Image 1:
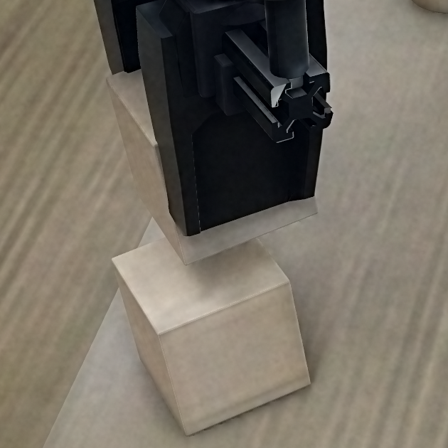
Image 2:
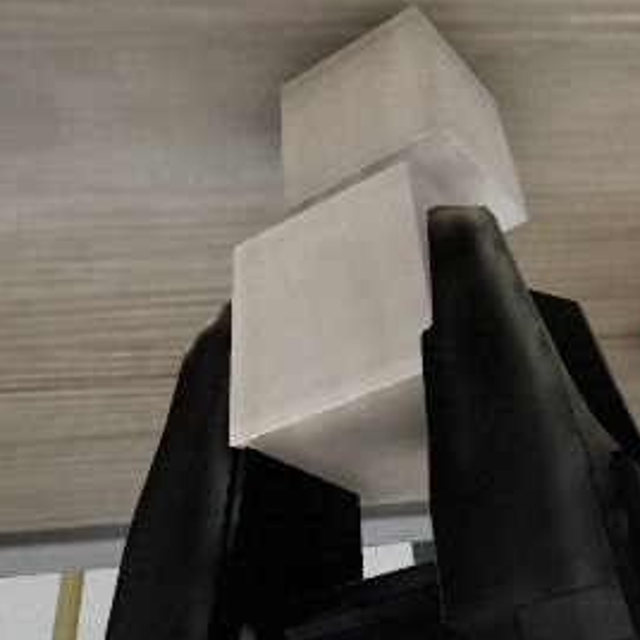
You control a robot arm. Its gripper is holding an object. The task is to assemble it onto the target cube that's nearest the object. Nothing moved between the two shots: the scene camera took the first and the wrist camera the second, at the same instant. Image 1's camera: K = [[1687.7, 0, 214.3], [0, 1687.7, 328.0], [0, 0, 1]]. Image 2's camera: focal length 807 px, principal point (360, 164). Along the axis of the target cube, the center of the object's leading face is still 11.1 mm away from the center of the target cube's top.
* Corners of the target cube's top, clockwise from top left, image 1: (109, 257), (236, 207), (290, 279), (156, 334)
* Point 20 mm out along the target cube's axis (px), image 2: (428, 326)
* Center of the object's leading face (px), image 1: (226, 204)
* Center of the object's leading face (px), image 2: (375, 251)
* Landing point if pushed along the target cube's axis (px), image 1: (236, 247)
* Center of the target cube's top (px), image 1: (197, 268)
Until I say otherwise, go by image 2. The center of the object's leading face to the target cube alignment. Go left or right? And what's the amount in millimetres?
6 mm right
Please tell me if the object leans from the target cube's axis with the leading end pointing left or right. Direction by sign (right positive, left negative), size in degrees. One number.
0
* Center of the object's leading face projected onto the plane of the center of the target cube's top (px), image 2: (367, 192)
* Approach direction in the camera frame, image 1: [0.19, 0.75, 0.64]
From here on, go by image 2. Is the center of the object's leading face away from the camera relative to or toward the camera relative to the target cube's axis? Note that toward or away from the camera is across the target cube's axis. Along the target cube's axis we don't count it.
Toward
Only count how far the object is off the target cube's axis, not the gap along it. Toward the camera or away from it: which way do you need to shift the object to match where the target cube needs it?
Away
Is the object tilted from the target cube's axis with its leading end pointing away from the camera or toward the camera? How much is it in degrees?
1° toward
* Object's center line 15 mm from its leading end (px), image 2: (386, 345)
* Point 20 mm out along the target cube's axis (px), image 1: (178, 189)
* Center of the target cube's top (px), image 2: (410, 216)
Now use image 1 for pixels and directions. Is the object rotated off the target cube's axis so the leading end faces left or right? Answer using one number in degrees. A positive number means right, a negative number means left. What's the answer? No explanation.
0
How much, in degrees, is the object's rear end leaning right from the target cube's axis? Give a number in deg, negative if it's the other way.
0
